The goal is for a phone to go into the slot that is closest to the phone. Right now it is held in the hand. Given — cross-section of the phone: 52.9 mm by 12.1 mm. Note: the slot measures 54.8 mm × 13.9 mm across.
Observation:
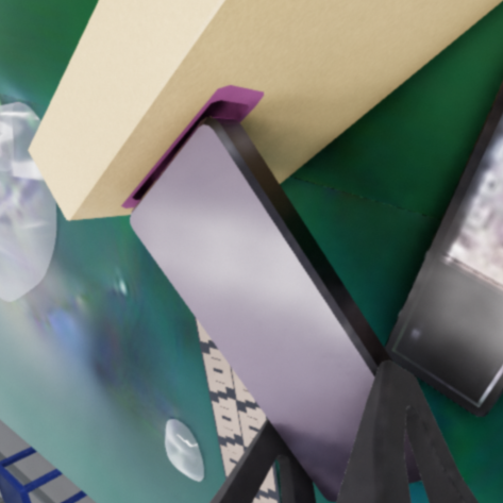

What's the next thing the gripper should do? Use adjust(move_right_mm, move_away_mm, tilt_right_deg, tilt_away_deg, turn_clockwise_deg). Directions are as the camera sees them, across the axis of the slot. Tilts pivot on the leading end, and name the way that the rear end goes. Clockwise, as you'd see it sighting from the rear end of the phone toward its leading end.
adjust(5.1, 3.2, -7, -1, -4)
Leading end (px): [173, 169]
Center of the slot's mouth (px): [186, 156]
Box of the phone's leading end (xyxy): [123, 111, 231, 216]
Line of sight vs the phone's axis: 67°
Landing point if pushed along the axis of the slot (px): [168, 158]
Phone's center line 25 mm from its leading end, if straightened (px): [212, 243]
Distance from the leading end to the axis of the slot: 0.60 cm
